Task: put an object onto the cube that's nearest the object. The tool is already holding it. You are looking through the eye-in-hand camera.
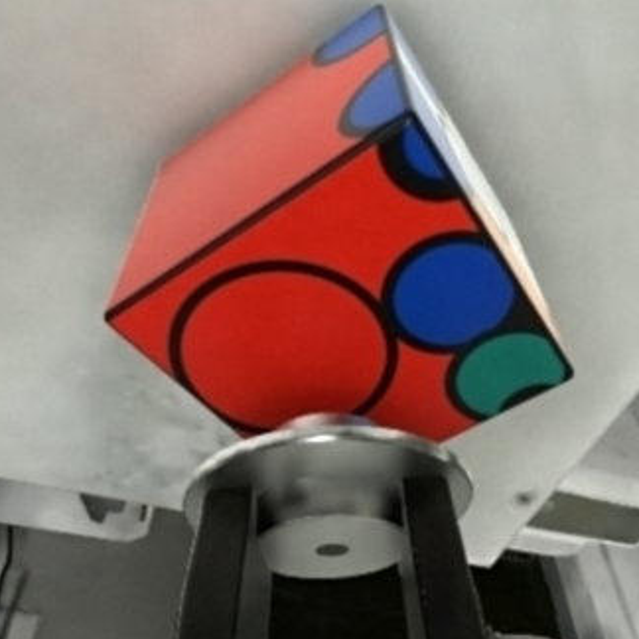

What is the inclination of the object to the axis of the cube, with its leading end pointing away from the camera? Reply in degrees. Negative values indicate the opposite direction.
-14.0
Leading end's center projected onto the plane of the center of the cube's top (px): x=327, y=403
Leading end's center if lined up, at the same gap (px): x=358, y=393
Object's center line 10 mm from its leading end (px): x=330, y=500
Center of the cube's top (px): x=355, y=352
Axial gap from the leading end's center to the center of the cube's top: 10 mm
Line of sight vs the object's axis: 60.1 degrees
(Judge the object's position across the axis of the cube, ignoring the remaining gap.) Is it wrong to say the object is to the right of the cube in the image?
Yes
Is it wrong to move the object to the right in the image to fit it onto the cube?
No
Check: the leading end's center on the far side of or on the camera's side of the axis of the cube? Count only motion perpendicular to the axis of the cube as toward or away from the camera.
Far side
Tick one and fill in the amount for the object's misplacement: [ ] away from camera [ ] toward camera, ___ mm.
Away from camera, 11 mm
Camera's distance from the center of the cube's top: 11.5 cm
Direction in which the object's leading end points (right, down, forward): [-0.08, -0.83, 0.56]
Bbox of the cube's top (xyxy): [97, 109, 579, 506]
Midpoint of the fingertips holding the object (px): x=331, y=519
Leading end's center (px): x=328, y=444
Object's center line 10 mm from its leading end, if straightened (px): x=329, y=491
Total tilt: 14.0 degrees
